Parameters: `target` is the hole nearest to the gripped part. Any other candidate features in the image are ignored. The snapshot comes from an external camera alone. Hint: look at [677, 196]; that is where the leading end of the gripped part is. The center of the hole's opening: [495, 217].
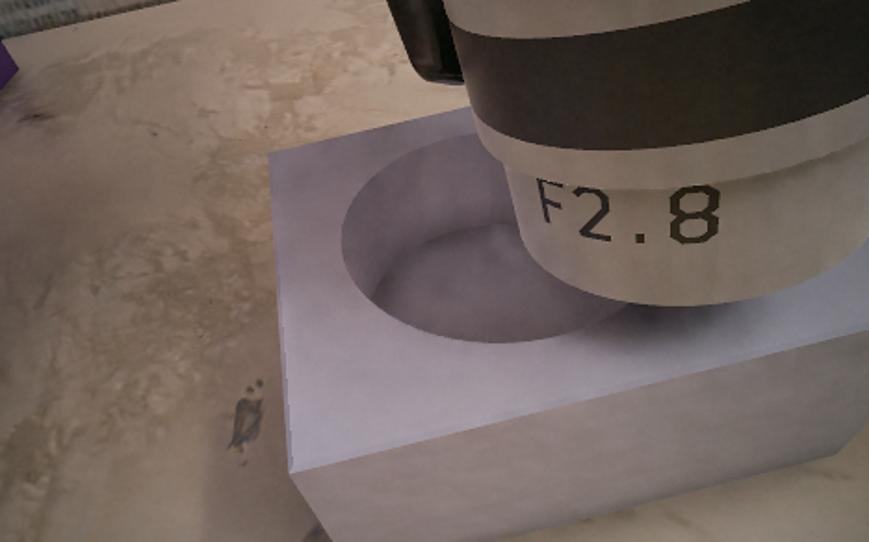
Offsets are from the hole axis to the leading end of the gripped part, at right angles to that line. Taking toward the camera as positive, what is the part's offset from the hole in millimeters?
3.3 mm
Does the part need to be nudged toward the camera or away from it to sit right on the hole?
Away from it
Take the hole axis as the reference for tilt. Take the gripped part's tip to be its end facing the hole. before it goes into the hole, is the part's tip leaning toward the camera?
yes
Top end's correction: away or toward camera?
toward
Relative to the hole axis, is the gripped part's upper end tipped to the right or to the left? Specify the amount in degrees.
13° left
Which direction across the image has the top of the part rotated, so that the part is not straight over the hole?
Left
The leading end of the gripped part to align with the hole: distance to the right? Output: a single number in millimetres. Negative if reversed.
-29.1
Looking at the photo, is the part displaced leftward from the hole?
No
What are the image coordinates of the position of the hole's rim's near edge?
[461, 340]
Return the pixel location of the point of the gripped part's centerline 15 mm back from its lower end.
[676, 107]
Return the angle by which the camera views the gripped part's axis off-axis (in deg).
54
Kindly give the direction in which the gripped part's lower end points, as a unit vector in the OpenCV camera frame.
[0.33, 0.71, 0.62]
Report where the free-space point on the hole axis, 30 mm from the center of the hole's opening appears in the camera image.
[494, 62]
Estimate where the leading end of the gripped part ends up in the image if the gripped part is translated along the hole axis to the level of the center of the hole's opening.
[662, 244]
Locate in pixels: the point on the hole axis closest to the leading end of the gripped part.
[494, 171]
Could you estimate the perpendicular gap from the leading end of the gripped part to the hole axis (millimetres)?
29.3
